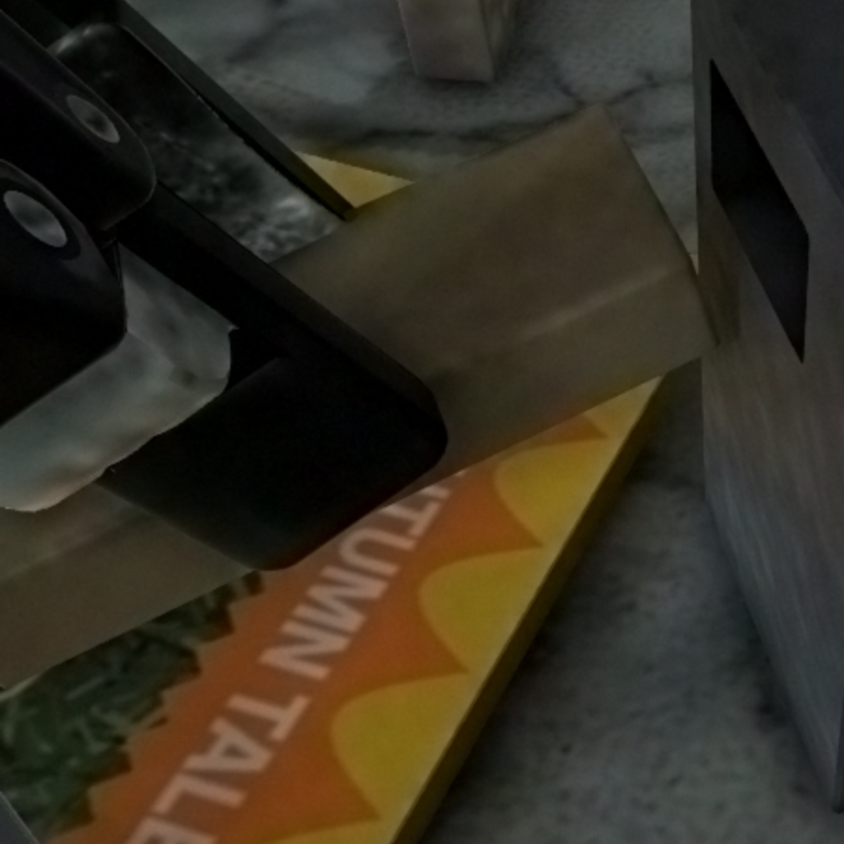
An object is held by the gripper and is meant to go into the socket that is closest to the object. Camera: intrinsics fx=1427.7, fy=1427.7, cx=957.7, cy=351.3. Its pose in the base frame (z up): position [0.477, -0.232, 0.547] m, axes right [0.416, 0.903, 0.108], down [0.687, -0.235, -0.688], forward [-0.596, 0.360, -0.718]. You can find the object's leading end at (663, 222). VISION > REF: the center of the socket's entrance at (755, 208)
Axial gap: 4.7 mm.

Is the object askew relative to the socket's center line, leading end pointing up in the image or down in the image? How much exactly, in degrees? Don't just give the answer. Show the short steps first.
Leading end at (663, 222)
50 mm back along its center line: (190, 428)
If it were straight, that would be at (137, 331)
The difference has a component of 108.2 px down in the image
At about 10.56 px/mm, that's 108.2 / 10.56 = 10.2 mm
Its tail end leans asin(10.2 / 50) = 12° that way, so its leading end points up in the image
Answer: up, 12 degrees

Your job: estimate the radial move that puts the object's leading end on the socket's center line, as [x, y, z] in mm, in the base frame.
[15.5, 0.0, 13.5]

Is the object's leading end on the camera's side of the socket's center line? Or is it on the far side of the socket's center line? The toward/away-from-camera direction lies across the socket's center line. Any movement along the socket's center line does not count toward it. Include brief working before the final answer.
Leading end at (663, 222), socket at (755, 208)
Gap along the axis ≈ 4.7 mm
Pushed straight in, it lands at (706, 213)
Its miss has a component of 48.7 px away from the camera
Scale that way ≈ 2.37 px/mm
Offset = 48.7 / 2.37 = 20.5 mm
Answer: far side

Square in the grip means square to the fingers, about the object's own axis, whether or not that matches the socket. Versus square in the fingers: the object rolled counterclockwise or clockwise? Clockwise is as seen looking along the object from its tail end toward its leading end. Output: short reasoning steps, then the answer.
Across its leading end, its midline runs from (622, 146) to (709, 306)
Square in the fingers, that would run from (626, 157) to (705, 295)
So it's rolled about 8° clockwise
Answer: clockwise

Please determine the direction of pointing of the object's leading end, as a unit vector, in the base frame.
[-0.05, 0.97, 0.23]

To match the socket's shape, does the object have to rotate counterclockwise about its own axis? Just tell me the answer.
yes

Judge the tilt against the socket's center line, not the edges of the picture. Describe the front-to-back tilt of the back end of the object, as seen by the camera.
Leaning away from the camera

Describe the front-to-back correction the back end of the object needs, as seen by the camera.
Leaning toward the camera

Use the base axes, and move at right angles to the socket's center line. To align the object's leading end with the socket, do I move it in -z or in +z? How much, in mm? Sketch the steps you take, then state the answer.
Move down in the image ≈ 0.5 mm, along [0.67, 0.00, -0.74]
Move away from the camera ≈ -20.6 mm, along [-0.74, 0.00, -0.67]
z: 0.5 × -0.74 + -20.6 × -0.67 = 13.4 mm
Answer: +z, 13.4 mm

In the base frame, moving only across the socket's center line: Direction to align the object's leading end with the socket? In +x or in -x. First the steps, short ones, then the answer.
Move down in the image ≈ 0.5 mm, along [0.67, 0.00, -0.74]
Move away from the camera ≈ -20.6 mm, along [-0.74, 0.00, -0.67]
x: 0.5 × 0.67 + -20.6 × -0.74 = 15.6 mm
Answer: +x

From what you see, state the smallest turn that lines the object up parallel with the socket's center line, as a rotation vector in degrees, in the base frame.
[-13, 0, -3]
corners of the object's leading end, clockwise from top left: (602, 96), (692, 258), (725, 349), (639, 192)
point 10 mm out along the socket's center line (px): (650, 230)
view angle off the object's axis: 86 degrees
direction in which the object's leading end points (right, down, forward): [0.88, -0.42, 0.22]
